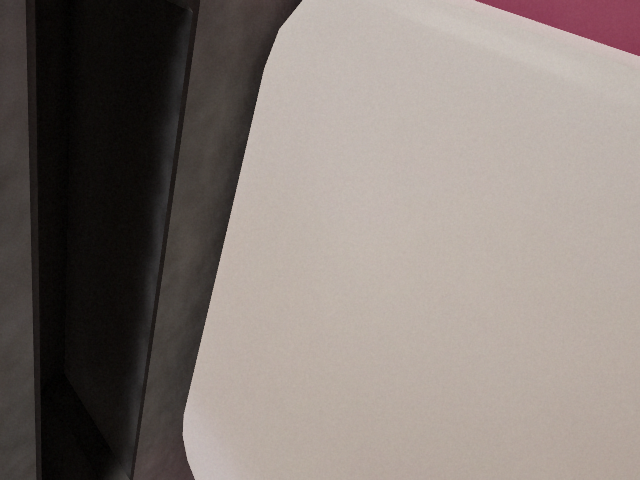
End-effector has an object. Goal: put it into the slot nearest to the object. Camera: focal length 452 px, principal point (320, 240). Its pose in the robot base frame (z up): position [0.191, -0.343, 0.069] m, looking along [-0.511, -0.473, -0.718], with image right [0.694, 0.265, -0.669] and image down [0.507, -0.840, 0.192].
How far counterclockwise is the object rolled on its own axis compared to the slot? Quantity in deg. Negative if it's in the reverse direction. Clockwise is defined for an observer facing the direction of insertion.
-1
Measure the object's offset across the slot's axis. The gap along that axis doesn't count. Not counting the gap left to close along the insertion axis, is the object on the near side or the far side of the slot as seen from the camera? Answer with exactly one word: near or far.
far
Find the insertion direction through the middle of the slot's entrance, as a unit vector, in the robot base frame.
[-1.00, 0.00, 0.00]
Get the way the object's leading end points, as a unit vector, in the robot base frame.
[-1.00, 0.01, 0.01]
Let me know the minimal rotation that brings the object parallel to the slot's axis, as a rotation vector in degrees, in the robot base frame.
[0, 0, 1]
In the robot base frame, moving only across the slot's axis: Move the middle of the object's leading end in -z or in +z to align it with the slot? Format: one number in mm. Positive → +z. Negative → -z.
19.2
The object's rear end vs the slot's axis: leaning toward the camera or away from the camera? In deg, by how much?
away, 1 deg
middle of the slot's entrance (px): (101, 328)
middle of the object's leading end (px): (239, 266)
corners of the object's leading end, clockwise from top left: (266, 15), (331, 31), (224, 403), (174, 430)
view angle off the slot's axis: 48 deg
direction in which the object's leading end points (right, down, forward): [-0.69, -0.52, 0.50]
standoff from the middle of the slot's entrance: 1.6 mm
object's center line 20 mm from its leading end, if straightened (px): (335, 352)
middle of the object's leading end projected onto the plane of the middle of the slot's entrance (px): (232, 260)
